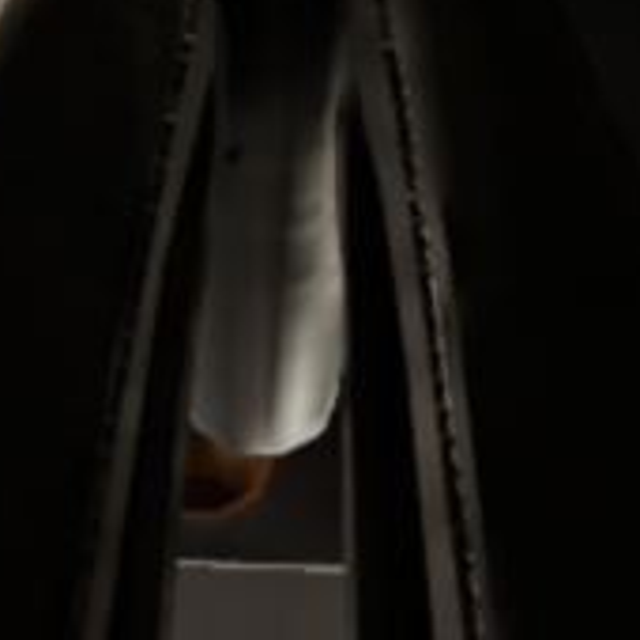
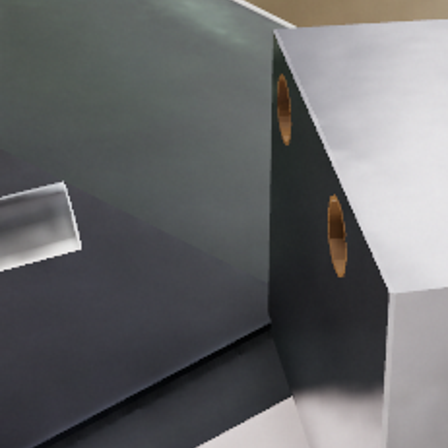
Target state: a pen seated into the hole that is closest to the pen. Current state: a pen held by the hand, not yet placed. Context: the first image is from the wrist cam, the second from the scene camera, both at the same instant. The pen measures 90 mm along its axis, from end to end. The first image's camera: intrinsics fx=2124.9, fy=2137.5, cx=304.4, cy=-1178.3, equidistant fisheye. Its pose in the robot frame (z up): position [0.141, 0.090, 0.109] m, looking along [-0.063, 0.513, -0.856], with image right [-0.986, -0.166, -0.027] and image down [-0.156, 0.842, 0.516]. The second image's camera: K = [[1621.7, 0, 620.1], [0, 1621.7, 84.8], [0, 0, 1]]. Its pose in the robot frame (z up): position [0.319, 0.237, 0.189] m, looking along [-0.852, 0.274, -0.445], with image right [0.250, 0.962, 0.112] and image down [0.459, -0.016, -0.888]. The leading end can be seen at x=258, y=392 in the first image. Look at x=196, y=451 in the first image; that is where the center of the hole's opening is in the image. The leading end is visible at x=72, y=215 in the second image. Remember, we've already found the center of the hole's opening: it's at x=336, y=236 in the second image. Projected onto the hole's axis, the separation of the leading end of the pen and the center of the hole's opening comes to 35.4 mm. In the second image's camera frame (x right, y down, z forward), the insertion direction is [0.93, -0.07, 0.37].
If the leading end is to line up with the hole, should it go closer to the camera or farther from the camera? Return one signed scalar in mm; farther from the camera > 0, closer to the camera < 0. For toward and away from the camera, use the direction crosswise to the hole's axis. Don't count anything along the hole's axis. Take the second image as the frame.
-0.5
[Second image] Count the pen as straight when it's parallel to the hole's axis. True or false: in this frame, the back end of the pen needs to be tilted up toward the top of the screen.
True
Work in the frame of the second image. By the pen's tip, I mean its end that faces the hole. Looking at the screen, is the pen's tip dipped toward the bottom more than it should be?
No
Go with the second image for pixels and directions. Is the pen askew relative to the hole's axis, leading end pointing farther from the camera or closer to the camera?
Closer
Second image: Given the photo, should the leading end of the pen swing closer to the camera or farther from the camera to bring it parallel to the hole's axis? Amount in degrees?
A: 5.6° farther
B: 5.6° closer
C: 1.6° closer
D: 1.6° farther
A
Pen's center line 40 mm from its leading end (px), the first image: x=282, y=25
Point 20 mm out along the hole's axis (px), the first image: x=197, y=381
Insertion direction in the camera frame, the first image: [-0.05, 0.85, 0.52]
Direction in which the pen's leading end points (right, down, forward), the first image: [-0.04, 0.94, 0.34]
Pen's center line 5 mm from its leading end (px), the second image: x=34, y=225
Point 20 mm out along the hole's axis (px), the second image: x=193, y=251
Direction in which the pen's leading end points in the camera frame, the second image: [0.93, -0.24, 0.29]
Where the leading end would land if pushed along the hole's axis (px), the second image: x=332, y=190
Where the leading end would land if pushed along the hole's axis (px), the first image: x=244, y=515
